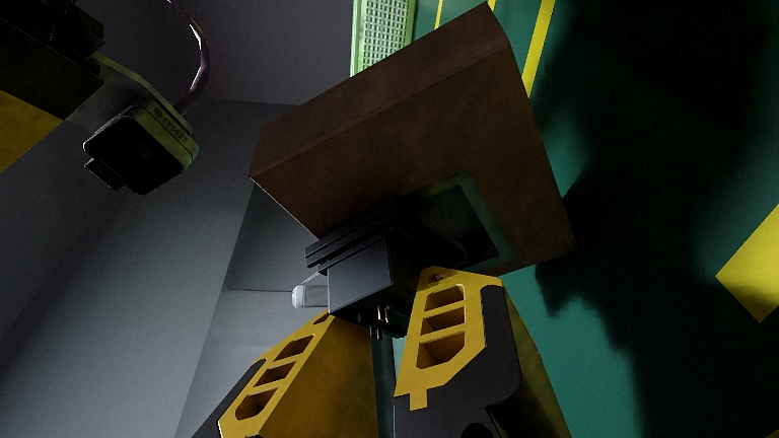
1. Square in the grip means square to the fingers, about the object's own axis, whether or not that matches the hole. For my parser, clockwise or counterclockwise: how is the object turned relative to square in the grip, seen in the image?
counterclockwise

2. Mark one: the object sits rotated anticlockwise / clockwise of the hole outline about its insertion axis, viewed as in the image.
anticlockwise

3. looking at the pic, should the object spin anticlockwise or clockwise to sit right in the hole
clockwise

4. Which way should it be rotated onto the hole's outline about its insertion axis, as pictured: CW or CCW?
CW

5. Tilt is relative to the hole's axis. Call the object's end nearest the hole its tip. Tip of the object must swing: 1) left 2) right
2

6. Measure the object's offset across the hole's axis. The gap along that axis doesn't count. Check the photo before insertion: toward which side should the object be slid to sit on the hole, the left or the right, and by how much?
The right, 15.9 mm

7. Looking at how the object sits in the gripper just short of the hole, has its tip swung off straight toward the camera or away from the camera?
Its tip has swung 7° toward the camera.

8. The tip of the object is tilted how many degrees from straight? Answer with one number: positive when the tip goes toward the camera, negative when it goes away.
+7°

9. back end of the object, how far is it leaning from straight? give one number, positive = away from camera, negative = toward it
+7°

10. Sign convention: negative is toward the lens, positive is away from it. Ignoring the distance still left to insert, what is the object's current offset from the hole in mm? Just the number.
-5.7

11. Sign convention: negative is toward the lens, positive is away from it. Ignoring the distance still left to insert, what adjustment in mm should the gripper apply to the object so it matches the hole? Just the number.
5.7
